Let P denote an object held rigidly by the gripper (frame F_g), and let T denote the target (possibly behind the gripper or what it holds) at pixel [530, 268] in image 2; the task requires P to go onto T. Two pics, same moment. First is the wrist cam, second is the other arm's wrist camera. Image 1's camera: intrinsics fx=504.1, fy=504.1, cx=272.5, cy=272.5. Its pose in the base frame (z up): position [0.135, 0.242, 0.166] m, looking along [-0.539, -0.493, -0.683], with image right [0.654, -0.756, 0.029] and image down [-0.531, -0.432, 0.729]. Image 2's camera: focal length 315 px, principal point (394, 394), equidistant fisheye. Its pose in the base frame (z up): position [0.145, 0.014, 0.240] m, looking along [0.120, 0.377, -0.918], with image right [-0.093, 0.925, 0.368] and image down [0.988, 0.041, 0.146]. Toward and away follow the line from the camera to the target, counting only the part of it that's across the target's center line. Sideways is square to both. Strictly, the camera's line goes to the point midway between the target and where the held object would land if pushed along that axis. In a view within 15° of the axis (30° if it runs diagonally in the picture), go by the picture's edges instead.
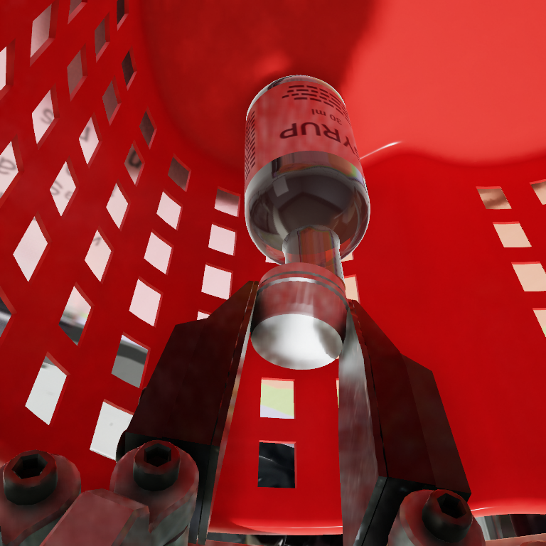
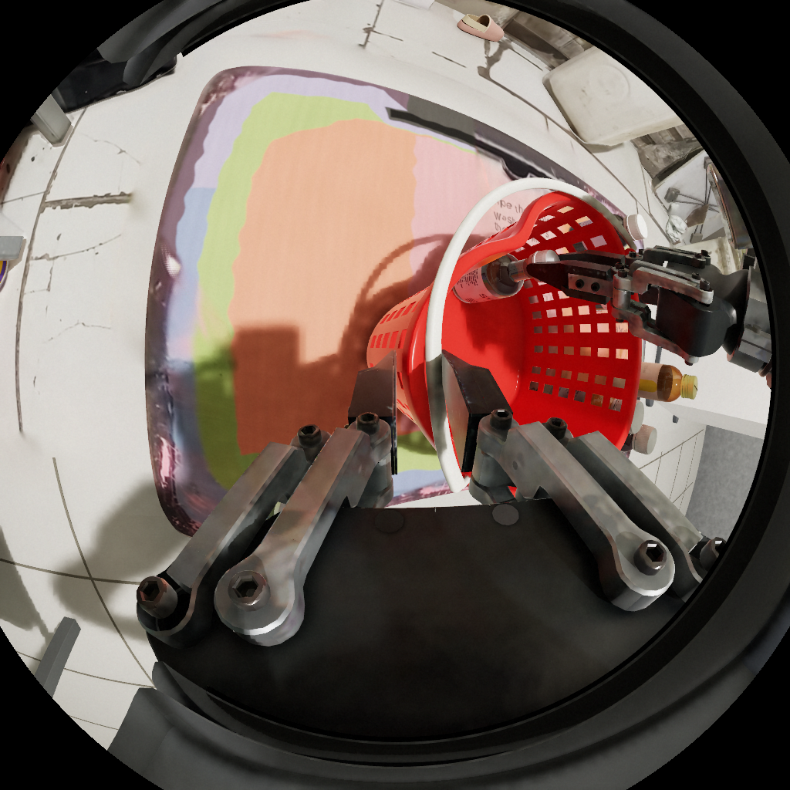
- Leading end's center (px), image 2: (536, 268)
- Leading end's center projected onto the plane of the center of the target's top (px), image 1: (300, 285)
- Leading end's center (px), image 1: (301, 293)
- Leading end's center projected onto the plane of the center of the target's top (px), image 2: (534, 268)
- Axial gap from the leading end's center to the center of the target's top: 2.4 mm
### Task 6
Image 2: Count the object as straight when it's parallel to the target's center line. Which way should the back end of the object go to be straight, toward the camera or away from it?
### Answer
Toward the camera, by 8°.
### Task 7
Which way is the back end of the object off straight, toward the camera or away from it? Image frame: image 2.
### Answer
Away from the camera, by 8°.
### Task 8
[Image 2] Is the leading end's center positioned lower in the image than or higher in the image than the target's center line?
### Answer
Lower
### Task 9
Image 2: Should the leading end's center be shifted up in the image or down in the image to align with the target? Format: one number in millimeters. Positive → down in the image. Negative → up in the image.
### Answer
-1.0
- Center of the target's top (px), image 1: (316, 291)
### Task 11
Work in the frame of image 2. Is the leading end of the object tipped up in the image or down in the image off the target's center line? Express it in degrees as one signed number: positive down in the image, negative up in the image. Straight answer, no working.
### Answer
1
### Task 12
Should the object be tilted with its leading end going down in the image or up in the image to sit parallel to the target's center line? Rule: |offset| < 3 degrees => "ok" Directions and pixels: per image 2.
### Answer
ok
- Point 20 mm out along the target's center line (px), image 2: (551, 263)
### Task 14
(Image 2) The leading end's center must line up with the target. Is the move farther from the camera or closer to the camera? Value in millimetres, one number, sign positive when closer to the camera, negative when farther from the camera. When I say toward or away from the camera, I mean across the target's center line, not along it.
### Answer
4.4
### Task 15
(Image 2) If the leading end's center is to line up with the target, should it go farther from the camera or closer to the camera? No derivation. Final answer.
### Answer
Closer
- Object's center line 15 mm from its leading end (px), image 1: (296, 343)
